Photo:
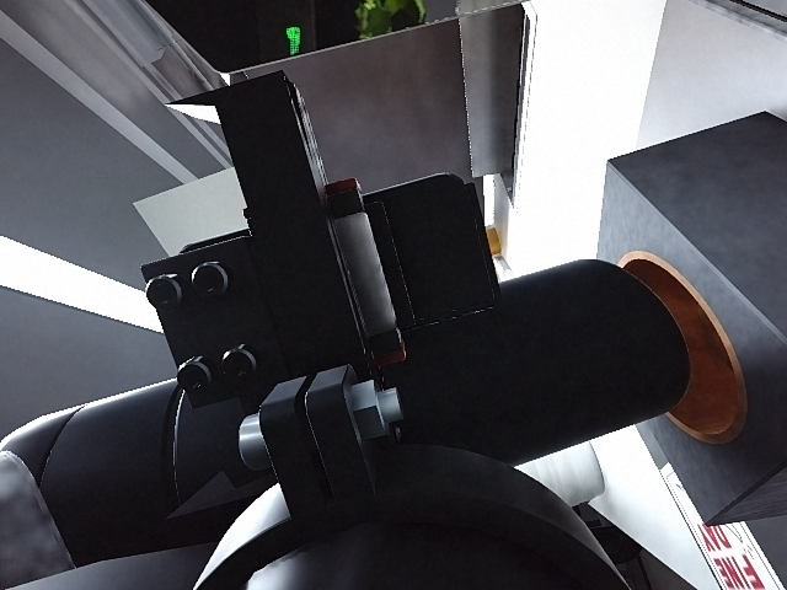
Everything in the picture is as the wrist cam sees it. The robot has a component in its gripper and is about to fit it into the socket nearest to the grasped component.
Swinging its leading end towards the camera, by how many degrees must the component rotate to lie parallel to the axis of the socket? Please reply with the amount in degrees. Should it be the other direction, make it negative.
15
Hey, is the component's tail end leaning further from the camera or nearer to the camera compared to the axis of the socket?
Nearer
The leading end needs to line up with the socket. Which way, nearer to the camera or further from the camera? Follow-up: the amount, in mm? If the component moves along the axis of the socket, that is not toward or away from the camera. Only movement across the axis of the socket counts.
Nearer, 5.8 mm
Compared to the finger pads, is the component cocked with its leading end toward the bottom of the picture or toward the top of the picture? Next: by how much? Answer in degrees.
0°
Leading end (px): (617, 332)
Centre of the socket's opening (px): (664, 343)
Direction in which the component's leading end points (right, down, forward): [0.95, -0.28, 0.12]
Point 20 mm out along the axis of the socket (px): (607, 356)
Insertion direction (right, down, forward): [0.95, -0.26, -0.16]
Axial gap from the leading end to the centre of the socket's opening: 12.0 mm
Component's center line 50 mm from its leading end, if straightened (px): (490, 363)
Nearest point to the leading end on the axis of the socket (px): (629, 351)
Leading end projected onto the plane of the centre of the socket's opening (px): (649, 325)
